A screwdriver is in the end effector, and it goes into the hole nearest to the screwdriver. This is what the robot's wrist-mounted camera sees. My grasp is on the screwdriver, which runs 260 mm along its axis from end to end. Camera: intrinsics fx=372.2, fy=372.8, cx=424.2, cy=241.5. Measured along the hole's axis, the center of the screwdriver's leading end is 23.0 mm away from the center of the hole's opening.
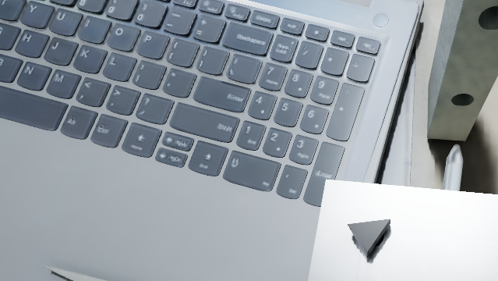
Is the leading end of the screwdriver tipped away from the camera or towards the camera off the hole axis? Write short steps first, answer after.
If it were straight, the screwdriver would be seen about 65° from end-on
It's seen about 51° from end-on
Its back end leans 65 - 51 = 14° towards the camera, so its leading end points away from the camera
=> away
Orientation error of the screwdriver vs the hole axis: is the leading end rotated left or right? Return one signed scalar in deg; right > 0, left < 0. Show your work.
Leading end at (456, 144)
20 mm back along its center line: (452, 180)
If it were straight, that would be at (456, 185)
The difference has a component of 4.2 px left
At about 2.19 px/mm, that's 4.2 / 2.19 = 1.9 mm
Its back end leans asin(1.9 / 20) = 5° that way, so its leading end points right
=> 5
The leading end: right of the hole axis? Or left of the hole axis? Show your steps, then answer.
Leading end at (456, 144), hole at (462, 100)
Gap along the axis ≈ 23.0 mm
Pushed straight in, it lands at (457, 99)
Its miss has a component of 5.4 px left
Scale that way ≈ 2.07 px/mm
Offset = 5.4 / 2.07 = 2.6 mm
=> left
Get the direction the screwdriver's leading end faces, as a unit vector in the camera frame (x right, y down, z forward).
[0.14, -0.90, 0.40]
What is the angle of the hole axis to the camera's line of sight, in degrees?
59°
